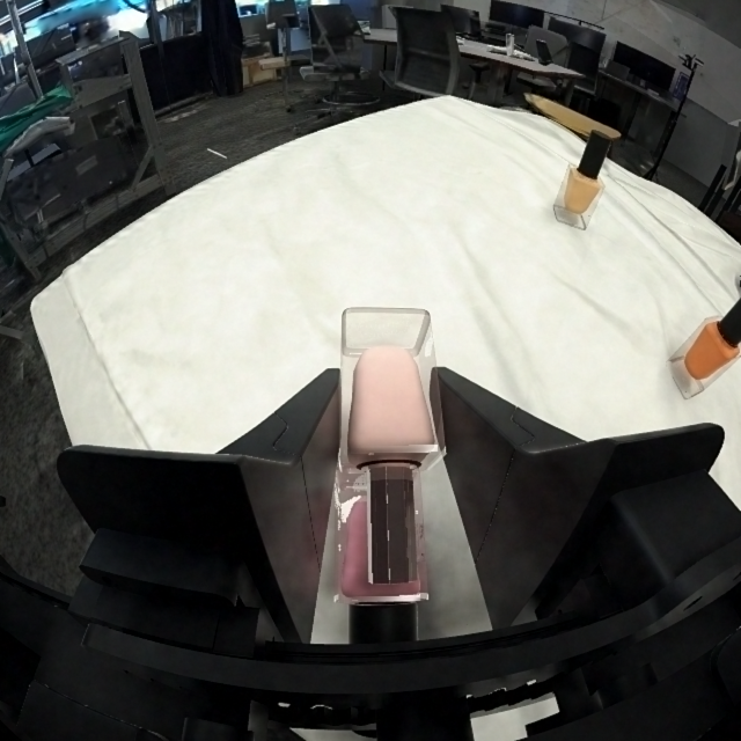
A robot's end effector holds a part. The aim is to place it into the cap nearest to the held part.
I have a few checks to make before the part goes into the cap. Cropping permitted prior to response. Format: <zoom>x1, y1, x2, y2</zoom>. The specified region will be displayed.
<zoom>290, 420, 530, 660</zoom>
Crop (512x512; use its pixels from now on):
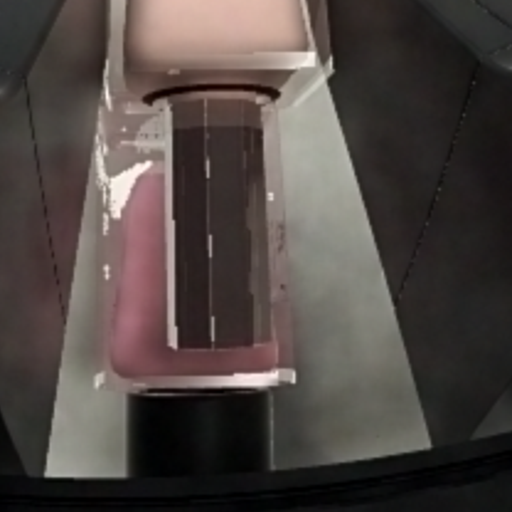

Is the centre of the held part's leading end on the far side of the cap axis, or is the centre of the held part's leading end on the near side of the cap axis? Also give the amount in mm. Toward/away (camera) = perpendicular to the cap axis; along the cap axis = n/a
Unclear from this view: probably between 8 mm to the near side and 15 mm to the far side. I'd look again from closer, or from another side.

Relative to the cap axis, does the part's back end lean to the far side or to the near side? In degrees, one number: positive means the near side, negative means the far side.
7

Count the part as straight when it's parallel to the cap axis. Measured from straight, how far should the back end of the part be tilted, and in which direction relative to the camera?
7°, away from the camera

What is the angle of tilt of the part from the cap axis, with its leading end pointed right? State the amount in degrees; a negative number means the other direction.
0

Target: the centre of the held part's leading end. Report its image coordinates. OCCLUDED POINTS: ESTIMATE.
(219, 344)

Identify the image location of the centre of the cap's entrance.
(198, 390)

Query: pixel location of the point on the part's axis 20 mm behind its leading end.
(215, 190)

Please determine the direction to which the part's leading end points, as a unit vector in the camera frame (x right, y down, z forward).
[0.02, 0.90, -0.44]

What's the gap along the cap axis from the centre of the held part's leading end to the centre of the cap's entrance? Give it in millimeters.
6 mm

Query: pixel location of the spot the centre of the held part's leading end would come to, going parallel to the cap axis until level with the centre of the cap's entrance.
(220, 387)
